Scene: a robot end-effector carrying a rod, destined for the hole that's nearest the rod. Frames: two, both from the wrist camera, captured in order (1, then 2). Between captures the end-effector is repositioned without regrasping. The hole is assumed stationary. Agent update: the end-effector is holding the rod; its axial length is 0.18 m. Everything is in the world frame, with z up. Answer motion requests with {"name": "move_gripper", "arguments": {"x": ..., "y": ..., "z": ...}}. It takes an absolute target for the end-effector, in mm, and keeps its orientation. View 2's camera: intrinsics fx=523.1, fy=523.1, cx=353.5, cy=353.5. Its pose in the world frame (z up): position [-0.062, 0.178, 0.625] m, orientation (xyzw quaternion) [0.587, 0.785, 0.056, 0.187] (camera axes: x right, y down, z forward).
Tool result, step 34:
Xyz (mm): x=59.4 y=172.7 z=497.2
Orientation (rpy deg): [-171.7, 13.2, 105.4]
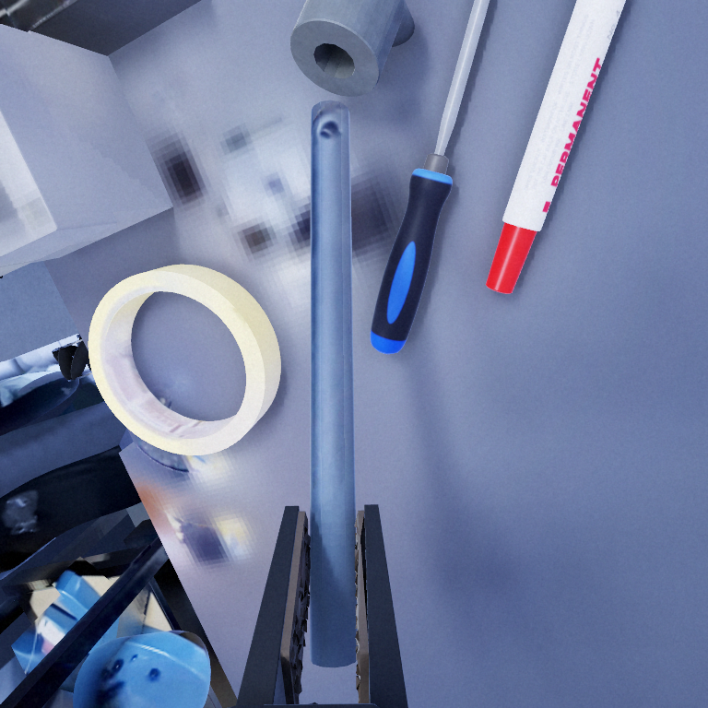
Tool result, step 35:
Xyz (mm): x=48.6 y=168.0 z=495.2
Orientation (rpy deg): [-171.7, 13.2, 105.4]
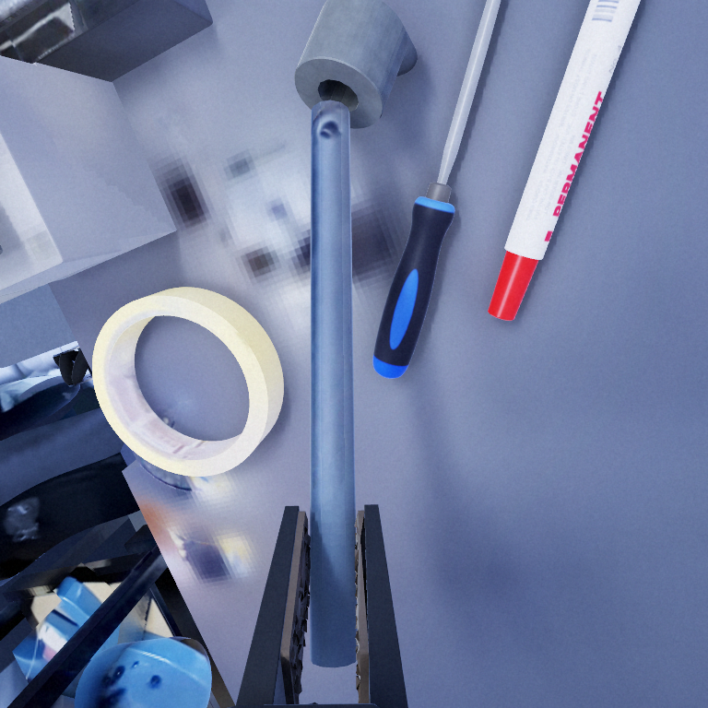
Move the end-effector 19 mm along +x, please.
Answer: {"name": "move_gripper", "arguments": {"x": 67.6, "y": 168.0, "z": 495.2}}
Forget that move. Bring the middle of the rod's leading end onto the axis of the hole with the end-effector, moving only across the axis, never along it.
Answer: {"name": "move_gripper", "arguments": {"x": 48.2, "y": 168.7, "z": 495.8}}
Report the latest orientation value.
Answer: [-171.7, 13.2, 105.4]
